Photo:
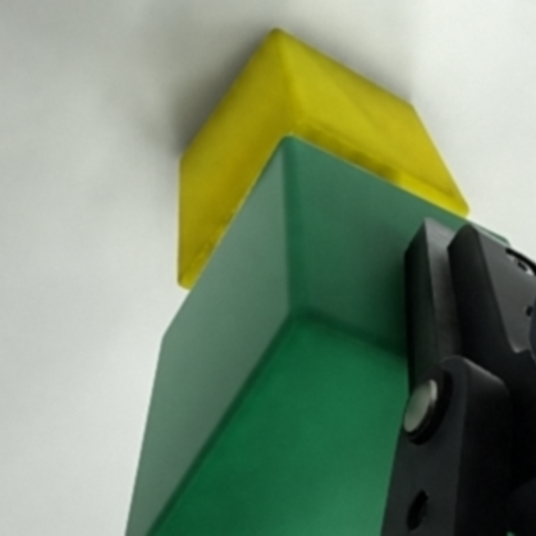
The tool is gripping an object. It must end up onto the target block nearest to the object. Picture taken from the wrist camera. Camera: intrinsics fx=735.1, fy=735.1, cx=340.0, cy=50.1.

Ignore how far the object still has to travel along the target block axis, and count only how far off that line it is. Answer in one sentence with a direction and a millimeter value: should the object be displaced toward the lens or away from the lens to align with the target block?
It should be displaced 9.5 mm away from the lens.
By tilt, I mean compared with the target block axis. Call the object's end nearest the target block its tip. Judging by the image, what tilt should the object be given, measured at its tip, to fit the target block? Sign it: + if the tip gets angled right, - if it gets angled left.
-4°
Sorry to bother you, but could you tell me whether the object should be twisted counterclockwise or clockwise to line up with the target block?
Clockwise
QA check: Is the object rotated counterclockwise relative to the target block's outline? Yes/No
Yes
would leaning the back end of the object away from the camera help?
yes
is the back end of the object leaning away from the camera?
no
